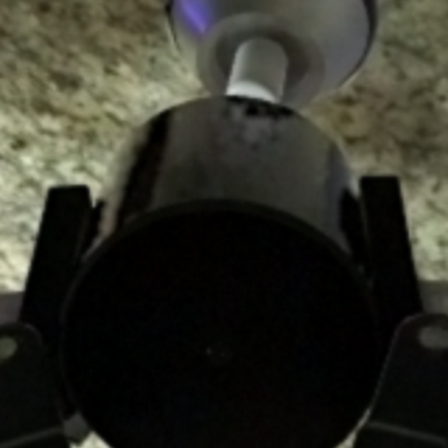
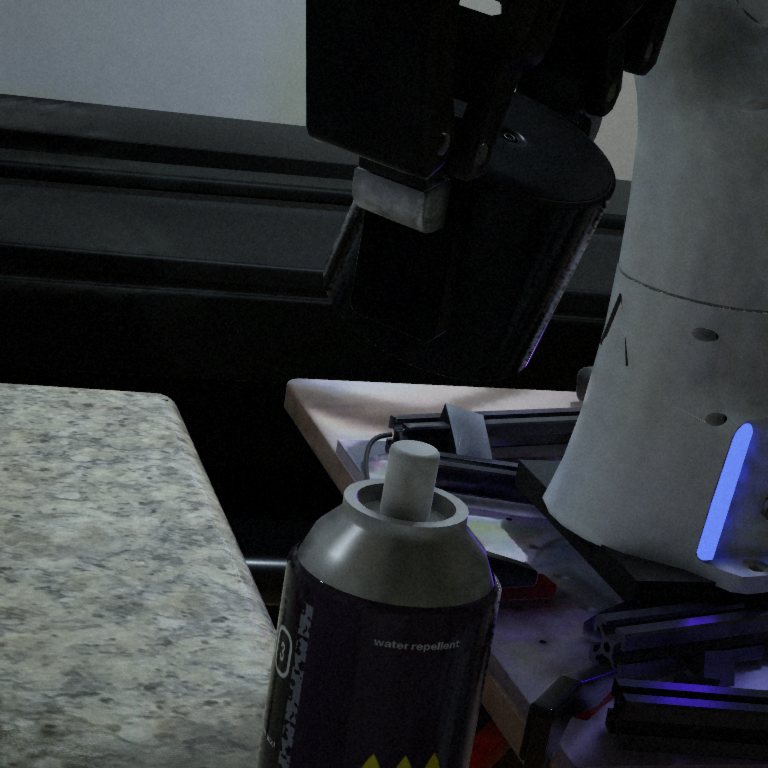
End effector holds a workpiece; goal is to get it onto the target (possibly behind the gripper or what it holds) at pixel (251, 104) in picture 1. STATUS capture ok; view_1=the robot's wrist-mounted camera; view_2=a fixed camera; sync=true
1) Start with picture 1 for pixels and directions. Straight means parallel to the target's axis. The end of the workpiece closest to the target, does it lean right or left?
It leans left.

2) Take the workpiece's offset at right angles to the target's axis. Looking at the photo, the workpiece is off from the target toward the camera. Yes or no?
No

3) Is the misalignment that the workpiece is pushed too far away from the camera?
Yes

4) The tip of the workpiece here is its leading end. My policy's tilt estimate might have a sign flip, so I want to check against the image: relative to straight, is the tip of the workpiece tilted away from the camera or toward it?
The tip is tilted away from the camera.

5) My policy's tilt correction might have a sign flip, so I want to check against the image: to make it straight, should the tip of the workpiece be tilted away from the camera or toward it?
The tip should be tilted toward the camera.

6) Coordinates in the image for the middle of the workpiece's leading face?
(229, 219)

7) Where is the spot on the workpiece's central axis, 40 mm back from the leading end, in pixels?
(221, 327)

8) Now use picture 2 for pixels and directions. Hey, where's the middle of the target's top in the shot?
(415, 447)

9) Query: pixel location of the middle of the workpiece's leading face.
(428, 309)

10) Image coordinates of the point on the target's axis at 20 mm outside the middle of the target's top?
(429, 366)

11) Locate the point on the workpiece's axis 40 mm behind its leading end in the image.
(496, 165)

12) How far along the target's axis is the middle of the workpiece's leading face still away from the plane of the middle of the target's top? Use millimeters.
33.2 mm

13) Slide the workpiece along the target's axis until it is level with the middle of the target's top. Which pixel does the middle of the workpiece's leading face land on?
(406, 444)

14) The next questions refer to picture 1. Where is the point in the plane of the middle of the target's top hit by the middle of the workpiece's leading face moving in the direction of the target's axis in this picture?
(252, 113)
